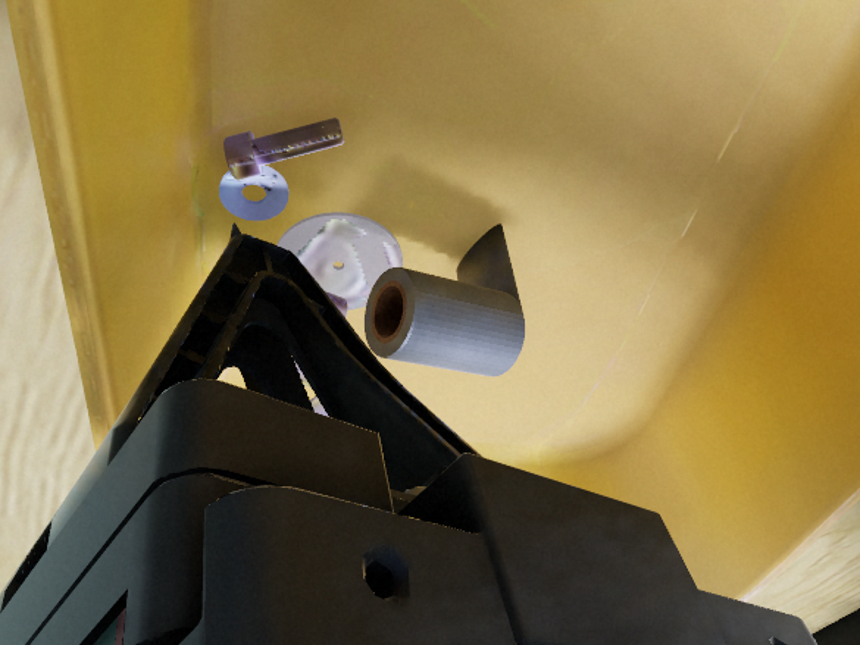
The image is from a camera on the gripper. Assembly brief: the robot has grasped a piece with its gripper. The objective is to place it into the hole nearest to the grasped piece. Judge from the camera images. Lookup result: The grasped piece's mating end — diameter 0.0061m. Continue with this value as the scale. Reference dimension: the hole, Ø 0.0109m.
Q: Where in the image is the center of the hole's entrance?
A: (388, 311)
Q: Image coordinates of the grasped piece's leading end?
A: (341, 312)
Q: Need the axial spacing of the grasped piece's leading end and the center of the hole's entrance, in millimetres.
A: 7.2
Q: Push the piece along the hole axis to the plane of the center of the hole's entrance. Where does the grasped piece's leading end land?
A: (369, 318)
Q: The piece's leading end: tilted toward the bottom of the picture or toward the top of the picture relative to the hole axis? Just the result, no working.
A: down
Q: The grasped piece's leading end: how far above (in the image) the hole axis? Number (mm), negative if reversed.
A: -2.1
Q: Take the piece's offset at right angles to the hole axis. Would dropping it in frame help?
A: No
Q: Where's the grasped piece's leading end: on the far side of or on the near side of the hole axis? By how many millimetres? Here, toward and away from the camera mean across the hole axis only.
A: 6.9 mm to the far side
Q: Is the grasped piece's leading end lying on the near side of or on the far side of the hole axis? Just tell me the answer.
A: far side
